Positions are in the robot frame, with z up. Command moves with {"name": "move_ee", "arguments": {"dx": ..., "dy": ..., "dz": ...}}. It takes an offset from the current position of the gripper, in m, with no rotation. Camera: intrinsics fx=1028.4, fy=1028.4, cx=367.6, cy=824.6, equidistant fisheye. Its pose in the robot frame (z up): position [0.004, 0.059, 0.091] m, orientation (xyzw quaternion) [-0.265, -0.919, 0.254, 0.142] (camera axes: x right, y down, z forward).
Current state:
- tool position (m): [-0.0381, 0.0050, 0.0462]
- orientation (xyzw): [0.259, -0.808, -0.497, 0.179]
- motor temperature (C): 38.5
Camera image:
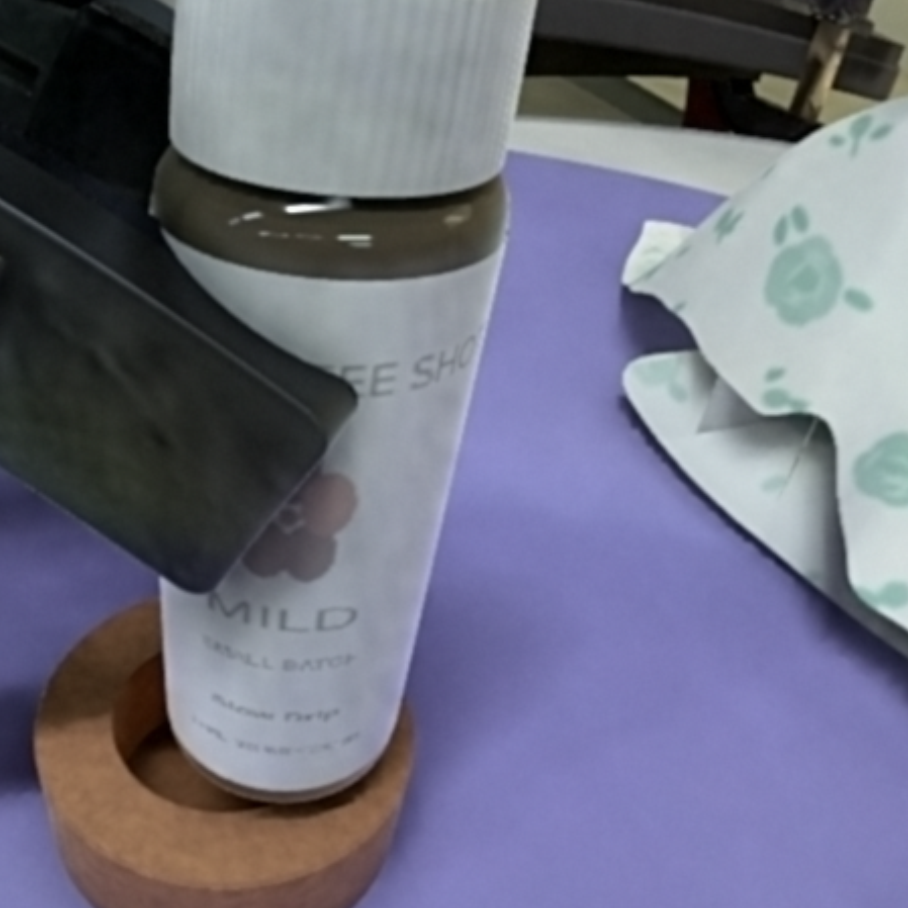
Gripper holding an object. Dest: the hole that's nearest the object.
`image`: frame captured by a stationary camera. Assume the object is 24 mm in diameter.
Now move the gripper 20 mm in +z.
{"name": "move_ee", "arguments": {"dx": 0.0000, "dy": 0.0000, "dz": 0.0200}}
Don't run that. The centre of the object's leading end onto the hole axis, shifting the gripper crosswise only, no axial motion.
{"name": "move_ee", "arguments": {"dx": 0.0037, "dy": -0.0056, "dz": 0.0000}}
